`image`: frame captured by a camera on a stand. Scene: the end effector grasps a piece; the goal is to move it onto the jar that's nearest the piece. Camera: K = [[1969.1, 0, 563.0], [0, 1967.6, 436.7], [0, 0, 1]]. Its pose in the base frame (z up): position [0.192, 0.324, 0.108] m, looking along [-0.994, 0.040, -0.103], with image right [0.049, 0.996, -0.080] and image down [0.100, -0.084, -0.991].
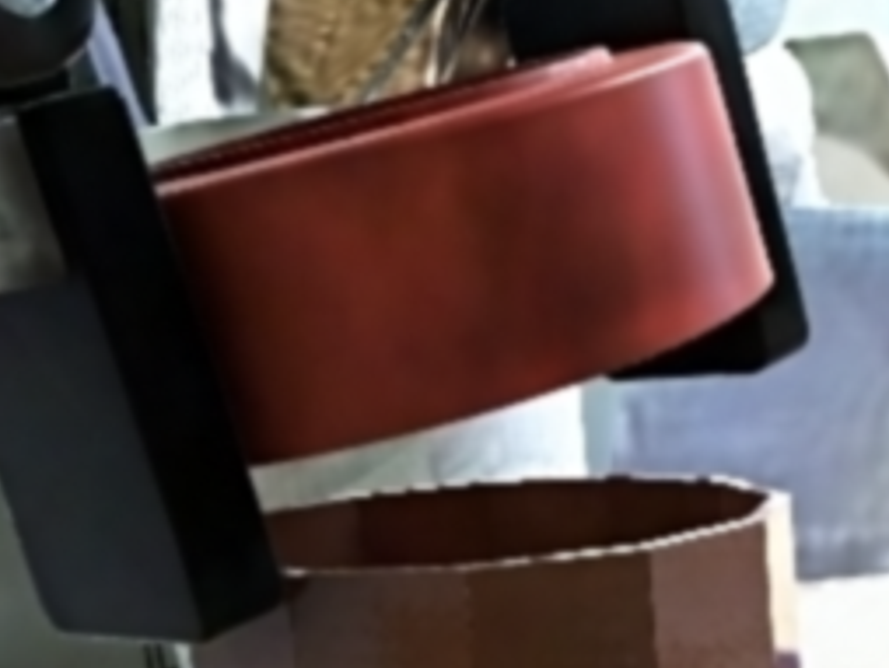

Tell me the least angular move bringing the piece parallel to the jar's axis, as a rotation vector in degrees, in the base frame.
[-10, -6, 0]
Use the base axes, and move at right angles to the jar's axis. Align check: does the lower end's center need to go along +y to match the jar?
Yes
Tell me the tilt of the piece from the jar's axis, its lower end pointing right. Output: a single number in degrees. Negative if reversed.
10
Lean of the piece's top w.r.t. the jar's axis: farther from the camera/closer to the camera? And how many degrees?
Closer, 6°
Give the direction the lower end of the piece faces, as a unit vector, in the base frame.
[-0.10, 0.18, -0.98]
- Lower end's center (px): [432, 362]
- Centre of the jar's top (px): [479, 515]
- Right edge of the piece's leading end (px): [769, 272]
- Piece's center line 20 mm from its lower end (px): [365, 119]
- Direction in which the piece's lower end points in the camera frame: [0.25, 0.95, 0.21]
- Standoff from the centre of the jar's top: 12.5 mm
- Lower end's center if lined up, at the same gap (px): [466, 360]
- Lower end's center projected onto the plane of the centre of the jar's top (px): [445, 515]
